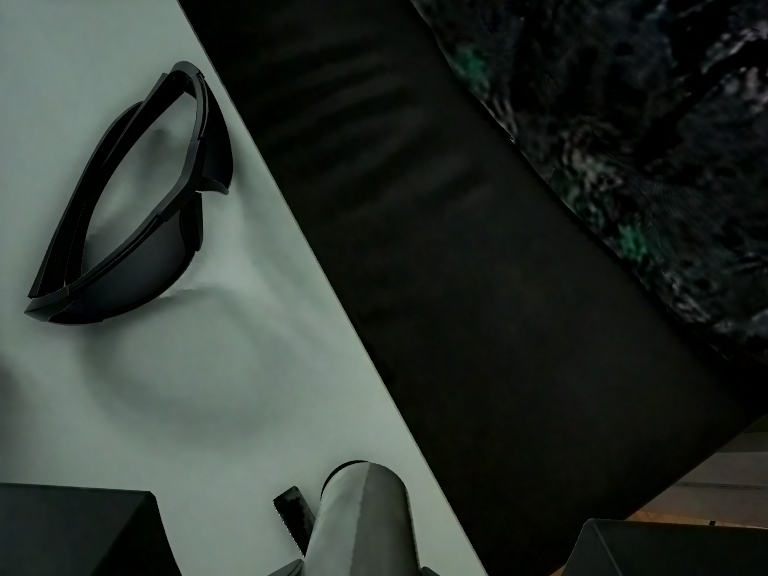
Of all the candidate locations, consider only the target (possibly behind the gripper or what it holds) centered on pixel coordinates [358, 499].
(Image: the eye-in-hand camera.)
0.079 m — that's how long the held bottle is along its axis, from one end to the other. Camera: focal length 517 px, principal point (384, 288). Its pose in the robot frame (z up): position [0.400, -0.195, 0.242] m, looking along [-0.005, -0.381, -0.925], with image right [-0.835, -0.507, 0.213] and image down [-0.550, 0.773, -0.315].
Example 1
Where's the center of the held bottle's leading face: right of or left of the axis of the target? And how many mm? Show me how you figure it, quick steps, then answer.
Leading end at (365, 507), target at (358, 499)
Gap along the axis ≈ 43.7 mm
Pushed straight on, it lands at (347, 499)
Its miss has a component of 10.9 px left
Scale that way ≈ 2.28 px/mm
Offset = 10.9 / 2.28 = 4.8 mm
=> left, 4.8 mm
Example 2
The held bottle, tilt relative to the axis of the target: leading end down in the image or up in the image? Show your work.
Leading end at (365, 507)
30 mm back along its center line: (363, 549)
If it were straight, that would be at (383, 515)
The difference has a component of 34.5 px down in the image
At about 3.67 px/mm, that's 34.5 / 3.67 = 9.4 mm
Its rear end leans asin(9.4 / 30) = 18° that way, so its leading end points up in the image
=> up
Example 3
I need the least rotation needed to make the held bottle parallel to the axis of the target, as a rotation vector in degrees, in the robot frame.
[22, 0, 0]
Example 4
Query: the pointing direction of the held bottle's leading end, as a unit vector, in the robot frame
[0.00, -0.37, -0.93]
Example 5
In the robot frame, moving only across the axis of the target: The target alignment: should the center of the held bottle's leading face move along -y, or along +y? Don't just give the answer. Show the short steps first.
Move right ≈ 4.8 mm, along [-0.85, -0.52, 0.00]
Move down in the image ≈ 0.1 mm, along [-0.52, 0.85, 0.00]
y: 4.8 × -0.52 + 0.1 × 0.85 = -2.4 mm
=> -y
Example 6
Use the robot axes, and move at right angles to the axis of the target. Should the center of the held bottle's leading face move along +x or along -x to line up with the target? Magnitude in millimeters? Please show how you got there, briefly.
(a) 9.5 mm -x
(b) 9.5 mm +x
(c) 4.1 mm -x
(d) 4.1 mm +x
Move right ≈ 4.8 mm, along [-0.85, -0.52, 0.00]
Move down in the image ≈ 0.1 mm, along [-0.52, 0.85, 0.00]
x: 4.8 × -0.85 + 0.1 × -0.52 = -4.1 mm
=> c
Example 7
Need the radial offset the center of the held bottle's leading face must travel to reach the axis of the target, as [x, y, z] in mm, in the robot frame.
[-4.1, -2.4, 0.0]
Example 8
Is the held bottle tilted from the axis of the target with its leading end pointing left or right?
right
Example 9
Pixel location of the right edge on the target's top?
(395, 499)
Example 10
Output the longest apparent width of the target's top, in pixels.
82 px
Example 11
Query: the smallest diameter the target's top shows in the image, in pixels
73 px
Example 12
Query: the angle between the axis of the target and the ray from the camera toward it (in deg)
10 degrees
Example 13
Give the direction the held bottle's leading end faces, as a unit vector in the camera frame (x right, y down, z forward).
[-0.01, 0.01, 1.00]
